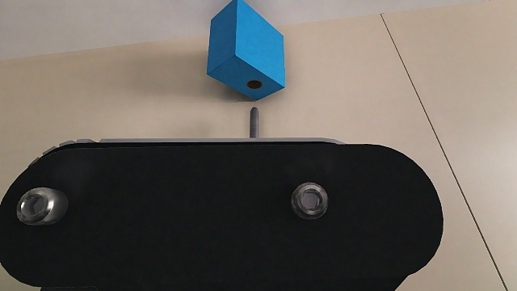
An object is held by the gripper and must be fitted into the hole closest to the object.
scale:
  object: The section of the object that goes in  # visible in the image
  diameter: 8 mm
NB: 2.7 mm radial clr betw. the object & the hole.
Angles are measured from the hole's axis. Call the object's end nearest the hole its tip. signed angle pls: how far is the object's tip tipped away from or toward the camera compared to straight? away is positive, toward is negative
+6.2°

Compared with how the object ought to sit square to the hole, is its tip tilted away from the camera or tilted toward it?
Away from the camera

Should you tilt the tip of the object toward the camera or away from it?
toward

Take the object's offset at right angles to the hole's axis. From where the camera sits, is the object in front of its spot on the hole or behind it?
behind

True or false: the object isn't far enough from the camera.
False

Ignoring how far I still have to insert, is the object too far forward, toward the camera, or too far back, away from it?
It's too far back.
